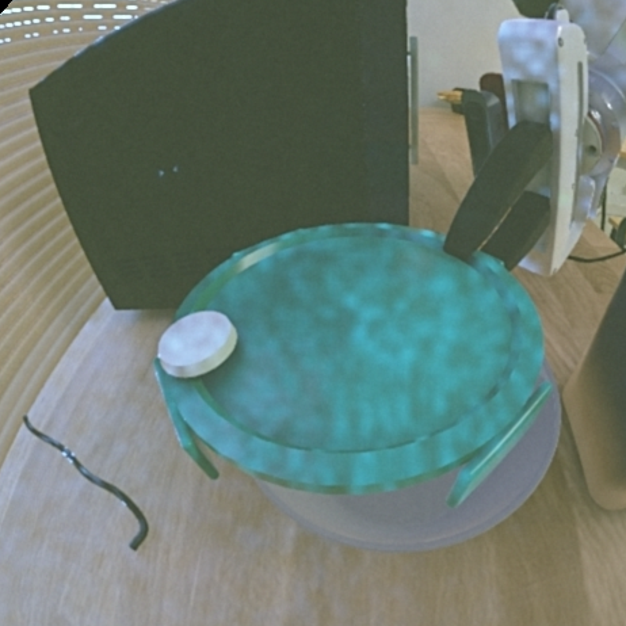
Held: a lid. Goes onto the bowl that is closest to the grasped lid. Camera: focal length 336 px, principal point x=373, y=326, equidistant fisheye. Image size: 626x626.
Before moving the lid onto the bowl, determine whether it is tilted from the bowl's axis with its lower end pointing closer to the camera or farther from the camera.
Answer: closer
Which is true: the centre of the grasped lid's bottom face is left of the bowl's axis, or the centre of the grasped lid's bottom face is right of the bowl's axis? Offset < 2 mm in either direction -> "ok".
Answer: left
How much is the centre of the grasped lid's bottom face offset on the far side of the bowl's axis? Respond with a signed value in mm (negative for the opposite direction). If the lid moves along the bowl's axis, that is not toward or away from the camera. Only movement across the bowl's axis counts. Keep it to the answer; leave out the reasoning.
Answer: 12.1
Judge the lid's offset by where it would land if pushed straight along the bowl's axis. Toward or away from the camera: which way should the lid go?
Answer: Toward the camera
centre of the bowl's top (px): x=398, y=377
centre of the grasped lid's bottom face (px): x=353, y=345
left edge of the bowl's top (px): x=236, y=384
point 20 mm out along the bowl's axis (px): x=399, y=343
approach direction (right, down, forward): [0.04, 0.73, 0.68]
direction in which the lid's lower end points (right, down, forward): [0.01, 0.76, 0.65]
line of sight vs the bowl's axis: 38°
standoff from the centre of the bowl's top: 8.1 mm
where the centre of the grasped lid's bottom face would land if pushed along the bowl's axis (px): x=354, y=358
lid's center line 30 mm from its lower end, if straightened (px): x=346, y=287
